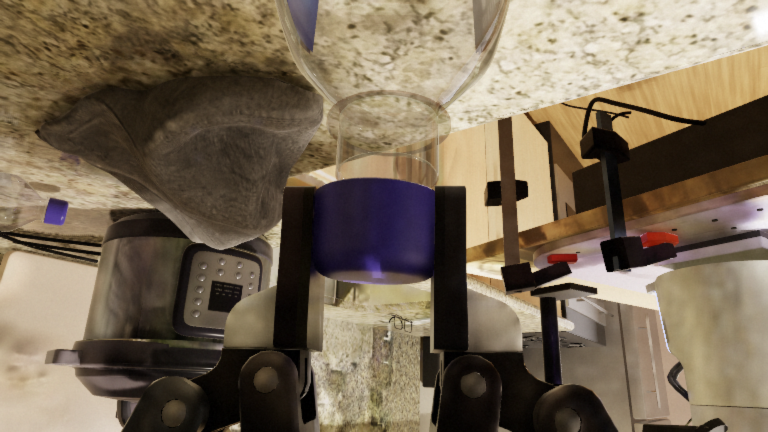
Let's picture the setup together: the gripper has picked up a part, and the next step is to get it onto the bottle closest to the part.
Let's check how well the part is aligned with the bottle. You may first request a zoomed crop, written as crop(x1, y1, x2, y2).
crop(260, 100, 500, 340)
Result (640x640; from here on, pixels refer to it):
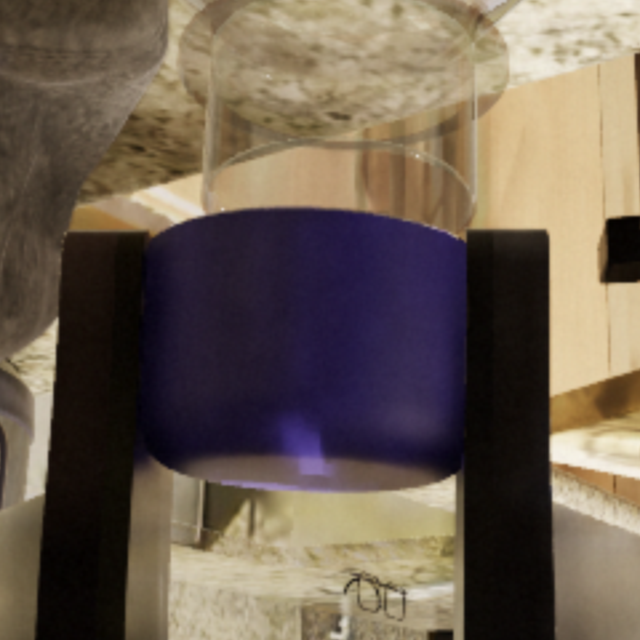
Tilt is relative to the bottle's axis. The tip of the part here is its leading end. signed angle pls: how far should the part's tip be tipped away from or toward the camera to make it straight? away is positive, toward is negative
+4.2°
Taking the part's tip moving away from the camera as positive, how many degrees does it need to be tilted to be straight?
4.2°
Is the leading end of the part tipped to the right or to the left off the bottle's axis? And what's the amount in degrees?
0.5 deg right
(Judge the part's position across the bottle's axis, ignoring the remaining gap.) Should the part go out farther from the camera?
No
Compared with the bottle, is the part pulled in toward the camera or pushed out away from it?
Pushed out
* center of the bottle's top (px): (337, 208)
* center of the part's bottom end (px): (315, 260)
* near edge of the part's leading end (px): (315, 204)
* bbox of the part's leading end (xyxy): [146, 203, 484, 304]
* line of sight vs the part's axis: 73.1 deg
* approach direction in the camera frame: [0.03, -0.94, 0.33]
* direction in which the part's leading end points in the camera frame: [0.04, -0.97, 0.26]
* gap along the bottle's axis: 4.2 mm
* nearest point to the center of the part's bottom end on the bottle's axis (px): (336, 251)
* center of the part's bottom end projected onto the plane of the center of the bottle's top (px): (317, 218)
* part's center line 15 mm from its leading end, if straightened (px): (309, 416)
